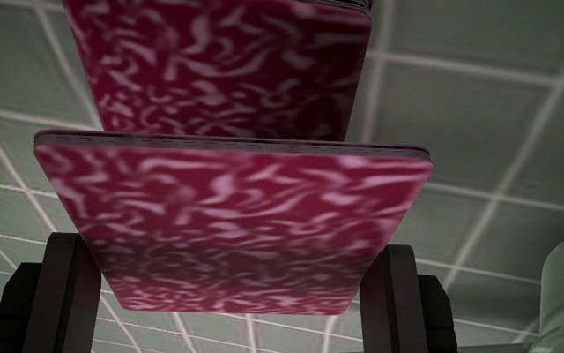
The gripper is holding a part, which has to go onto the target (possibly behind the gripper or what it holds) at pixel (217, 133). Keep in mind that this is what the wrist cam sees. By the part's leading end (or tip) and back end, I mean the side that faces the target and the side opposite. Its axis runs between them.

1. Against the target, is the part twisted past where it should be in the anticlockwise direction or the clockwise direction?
clockwise
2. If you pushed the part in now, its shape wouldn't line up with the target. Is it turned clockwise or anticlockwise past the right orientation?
It's turned clockwise past it.
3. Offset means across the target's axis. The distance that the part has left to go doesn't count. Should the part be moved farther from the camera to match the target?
Yes
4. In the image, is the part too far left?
No
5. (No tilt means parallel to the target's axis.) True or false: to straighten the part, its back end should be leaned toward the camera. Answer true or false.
true
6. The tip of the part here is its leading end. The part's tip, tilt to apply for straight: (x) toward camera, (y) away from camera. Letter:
y
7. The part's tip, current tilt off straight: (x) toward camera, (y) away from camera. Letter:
x
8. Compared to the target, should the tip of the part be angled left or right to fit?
Right.
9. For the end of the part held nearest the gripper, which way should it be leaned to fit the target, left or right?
left
